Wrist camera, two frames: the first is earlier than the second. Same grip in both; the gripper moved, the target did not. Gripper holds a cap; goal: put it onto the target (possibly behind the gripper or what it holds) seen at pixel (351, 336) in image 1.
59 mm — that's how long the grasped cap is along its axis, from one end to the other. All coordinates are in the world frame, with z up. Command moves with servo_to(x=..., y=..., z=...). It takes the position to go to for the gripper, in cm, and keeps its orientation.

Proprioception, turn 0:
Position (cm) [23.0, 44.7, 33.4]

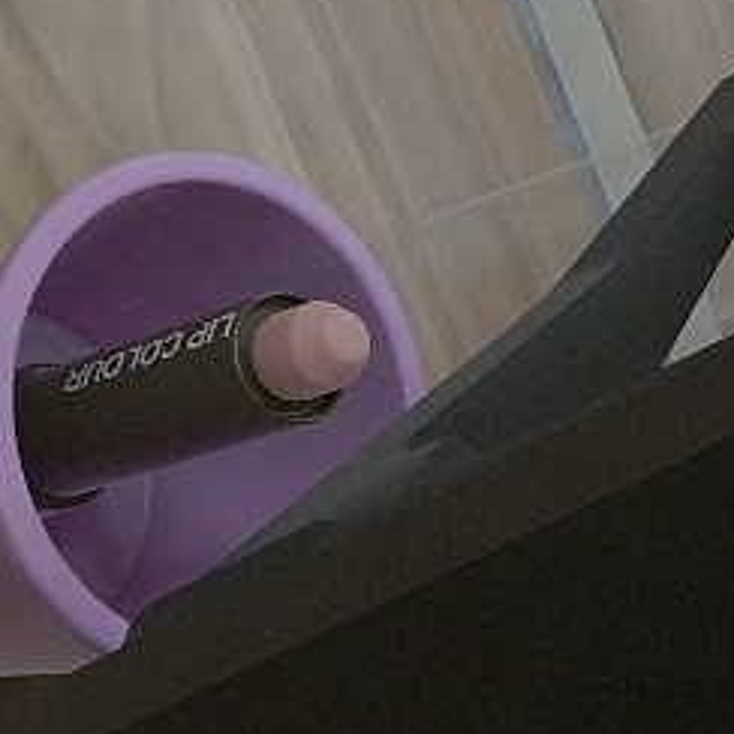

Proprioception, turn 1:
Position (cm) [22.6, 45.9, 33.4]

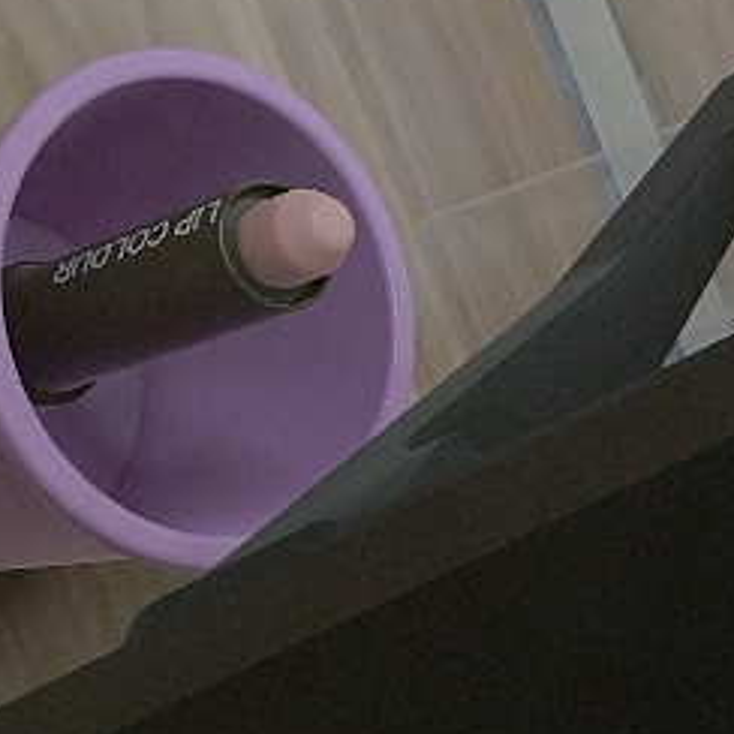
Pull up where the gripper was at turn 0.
[23.0, 44.7, 33.4]

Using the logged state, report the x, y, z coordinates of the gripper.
[22.6, 45.9, 33.4]
